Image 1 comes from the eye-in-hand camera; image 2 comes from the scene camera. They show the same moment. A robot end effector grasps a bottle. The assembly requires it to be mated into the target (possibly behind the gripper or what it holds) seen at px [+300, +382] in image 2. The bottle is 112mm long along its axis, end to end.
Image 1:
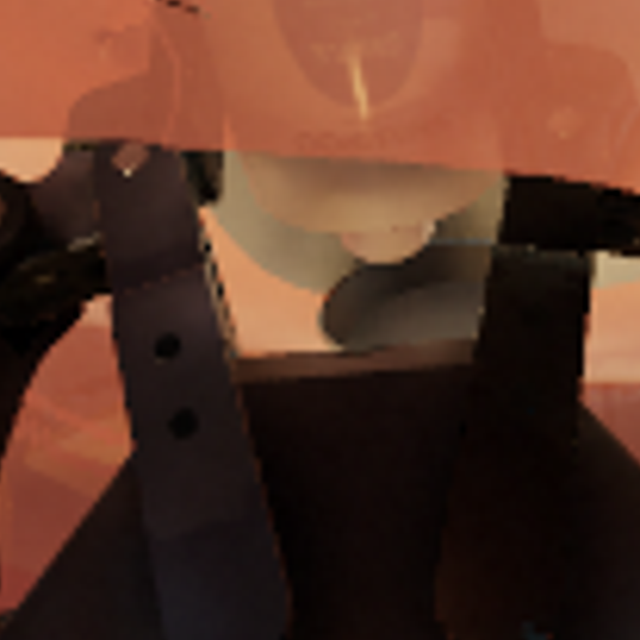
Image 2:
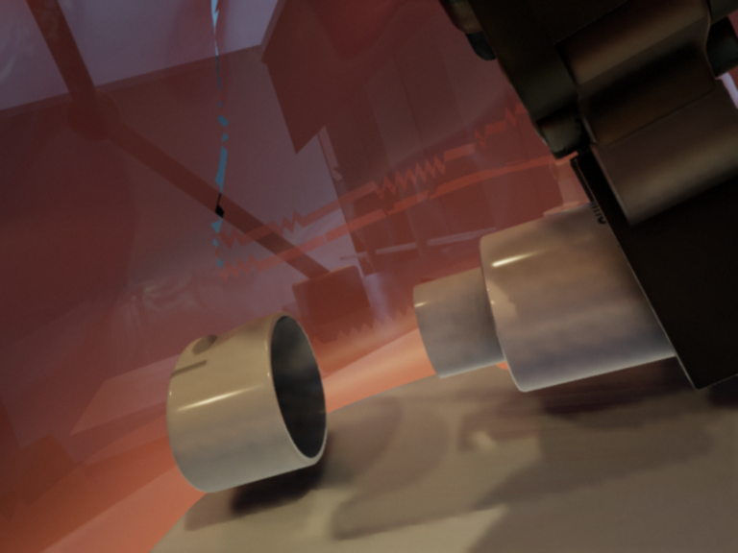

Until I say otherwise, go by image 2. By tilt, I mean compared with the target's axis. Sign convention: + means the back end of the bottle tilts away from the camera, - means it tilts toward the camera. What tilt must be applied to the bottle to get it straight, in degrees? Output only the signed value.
+8.5

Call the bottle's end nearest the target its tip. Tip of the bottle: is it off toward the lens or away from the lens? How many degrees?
Away from the lens, 8.5°
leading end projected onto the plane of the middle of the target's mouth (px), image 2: (297, 372)
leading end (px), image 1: (386, 224)
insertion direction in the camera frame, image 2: [-0.95, 0.31, 0.08]
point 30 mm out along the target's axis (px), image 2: (451, 335)
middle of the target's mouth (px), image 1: (421, 297)
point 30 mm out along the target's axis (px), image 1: (381, 202)
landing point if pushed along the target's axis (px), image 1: (420, 305)
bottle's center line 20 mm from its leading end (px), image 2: (533, 302)
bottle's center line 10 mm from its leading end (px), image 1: (379, 187)
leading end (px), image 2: (428, 331)
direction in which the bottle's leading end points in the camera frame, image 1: [0.13, 0.77, 0.63]

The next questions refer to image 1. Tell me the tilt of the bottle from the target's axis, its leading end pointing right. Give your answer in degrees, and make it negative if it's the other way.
-8.5

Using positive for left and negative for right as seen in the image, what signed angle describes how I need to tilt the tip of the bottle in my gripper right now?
-8.5°
